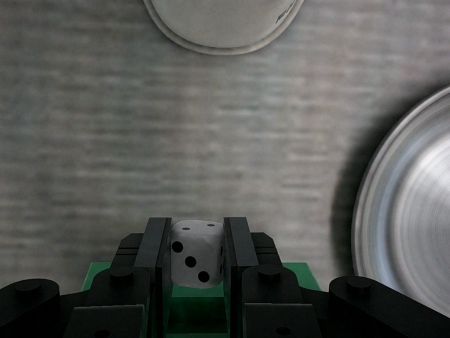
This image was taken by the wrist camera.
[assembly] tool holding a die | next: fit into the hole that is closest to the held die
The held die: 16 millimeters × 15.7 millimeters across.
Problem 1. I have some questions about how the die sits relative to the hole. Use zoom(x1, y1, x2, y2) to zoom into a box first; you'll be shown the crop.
zoom(90, 168, 260, 338)
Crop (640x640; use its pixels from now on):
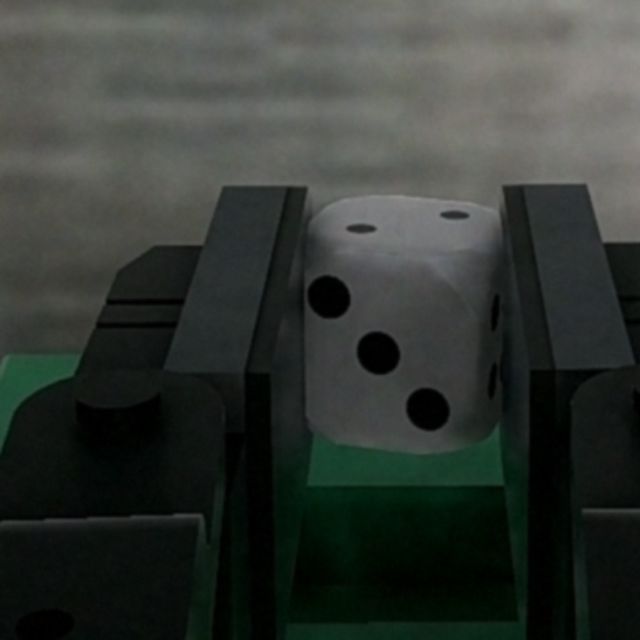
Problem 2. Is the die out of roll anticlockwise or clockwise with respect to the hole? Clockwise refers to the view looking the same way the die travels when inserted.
clockwise
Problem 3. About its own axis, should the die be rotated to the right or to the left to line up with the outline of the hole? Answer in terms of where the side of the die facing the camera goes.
right
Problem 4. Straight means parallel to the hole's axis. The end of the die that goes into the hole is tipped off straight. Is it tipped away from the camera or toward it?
toward
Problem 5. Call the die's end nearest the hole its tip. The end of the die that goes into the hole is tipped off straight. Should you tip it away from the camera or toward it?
away
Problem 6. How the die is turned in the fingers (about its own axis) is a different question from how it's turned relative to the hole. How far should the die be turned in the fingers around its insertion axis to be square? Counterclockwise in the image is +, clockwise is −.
15°
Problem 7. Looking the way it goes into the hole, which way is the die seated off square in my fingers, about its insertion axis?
Clockwise
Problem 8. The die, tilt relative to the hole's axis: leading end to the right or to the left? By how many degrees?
0 degrees
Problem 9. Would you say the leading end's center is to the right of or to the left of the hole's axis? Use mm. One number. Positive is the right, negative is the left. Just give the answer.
-0.4
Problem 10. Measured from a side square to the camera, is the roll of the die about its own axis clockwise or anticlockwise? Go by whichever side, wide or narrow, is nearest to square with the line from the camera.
clockwise
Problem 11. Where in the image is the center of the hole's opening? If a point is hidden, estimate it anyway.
(404, 549)
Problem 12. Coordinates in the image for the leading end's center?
(403, 415)
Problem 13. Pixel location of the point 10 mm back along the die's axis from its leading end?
(406, 295)
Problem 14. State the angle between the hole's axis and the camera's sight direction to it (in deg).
60 degrees
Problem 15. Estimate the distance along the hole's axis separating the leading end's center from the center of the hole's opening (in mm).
12.2 mm
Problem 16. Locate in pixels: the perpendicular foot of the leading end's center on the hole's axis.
(408, 412)
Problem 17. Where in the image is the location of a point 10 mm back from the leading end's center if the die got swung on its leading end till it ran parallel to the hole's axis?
(406, 299)
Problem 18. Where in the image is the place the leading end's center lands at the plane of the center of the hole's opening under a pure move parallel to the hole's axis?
(399, 553)
